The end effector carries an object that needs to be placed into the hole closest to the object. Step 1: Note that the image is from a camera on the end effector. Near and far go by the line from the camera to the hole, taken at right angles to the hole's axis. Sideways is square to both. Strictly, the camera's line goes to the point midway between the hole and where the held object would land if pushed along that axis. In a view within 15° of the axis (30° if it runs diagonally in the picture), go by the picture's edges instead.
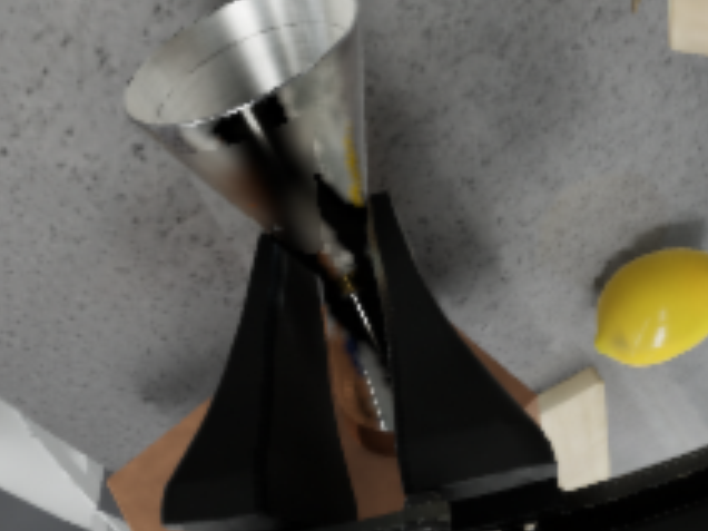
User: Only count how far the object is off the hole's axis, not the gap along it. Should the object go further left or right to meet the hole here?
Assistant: left
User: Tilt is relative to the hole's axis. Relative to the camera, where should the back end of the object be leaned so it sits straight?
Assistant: Toward the camera
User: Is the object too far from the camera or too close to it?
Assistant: Too close to the camera, by 7.5 mm.
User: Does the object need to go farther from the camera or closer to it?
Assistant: Farther from the camera, by 7.5 mm.
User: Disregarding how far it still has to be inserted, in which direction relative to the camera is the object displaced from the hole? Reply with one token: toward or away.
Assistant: toward
